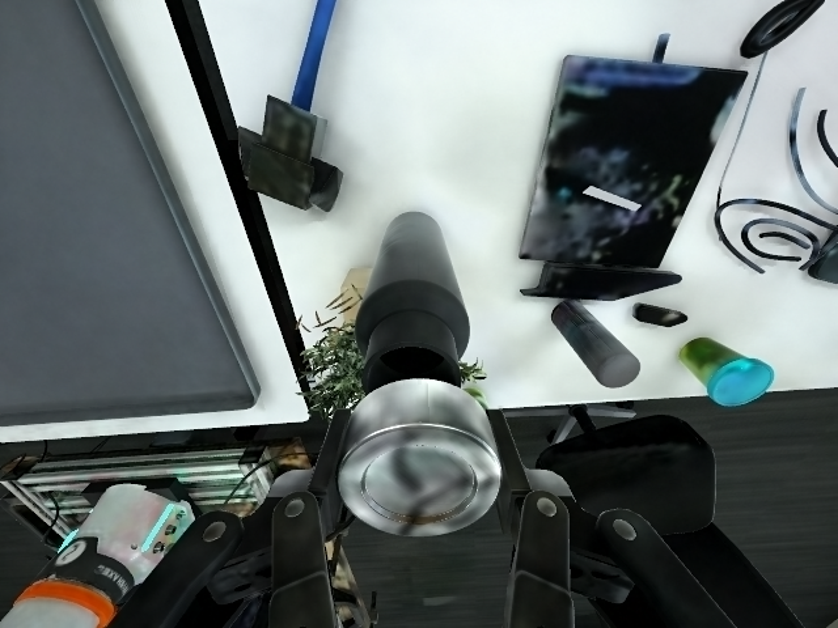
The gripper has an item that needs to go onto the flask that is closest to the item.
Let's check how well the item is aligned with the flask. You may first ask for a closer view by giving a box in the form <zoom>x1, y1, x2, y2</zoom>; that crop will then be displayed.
<zoom>350, 280, 560, 490</zoom>
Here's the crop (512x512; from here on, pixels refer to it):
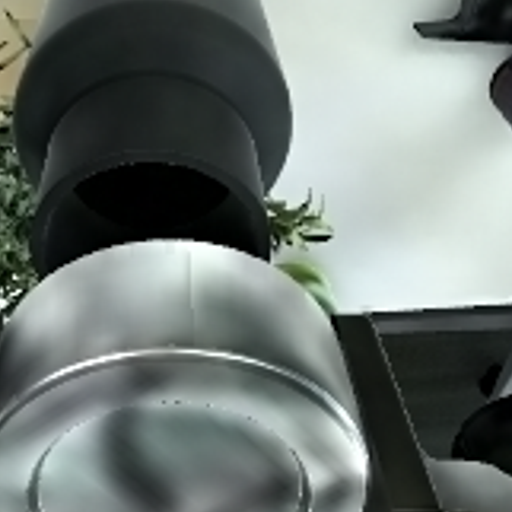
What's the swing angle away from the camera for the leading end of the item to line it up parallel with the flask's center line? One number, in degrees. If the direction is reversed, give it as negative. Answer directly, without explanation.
-3
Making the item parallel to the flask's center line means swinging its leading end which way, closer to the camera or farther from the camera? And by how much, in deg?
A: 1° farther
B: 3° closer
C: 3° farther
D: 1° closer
B
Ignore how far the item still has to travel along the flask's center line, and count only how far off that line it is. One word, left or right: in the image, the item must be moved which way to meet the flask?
left
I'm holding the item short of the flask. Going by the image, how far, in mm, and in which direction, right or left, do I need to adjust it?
3 mm, left
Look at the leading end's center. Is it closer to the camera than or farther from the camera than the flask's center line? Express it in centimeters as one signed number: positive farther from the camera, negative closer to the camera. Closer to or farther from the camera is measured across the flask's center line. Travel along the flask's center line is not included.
0.0
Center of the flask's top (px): (150, 252)
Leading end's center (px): (168, 378)
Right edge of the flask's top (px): (273, 252)
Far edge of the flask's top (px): (150, 340)
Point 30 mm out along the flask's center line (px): (148, 372)
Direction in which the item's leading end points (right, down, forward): [-0.01, -0.42, 0.91]
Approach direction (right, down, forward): [-0.01, -0.47, 0.88]
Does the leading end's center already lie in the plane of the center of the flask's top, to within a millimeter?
No
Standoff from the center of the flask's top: 3.1 cm
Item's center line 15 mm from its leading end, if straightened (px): (168, 461)
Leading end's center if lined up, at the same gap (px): (148, 378)
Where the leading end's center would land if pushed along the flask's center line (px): (167, 252)
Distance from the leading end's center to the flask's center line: 0.3 cm
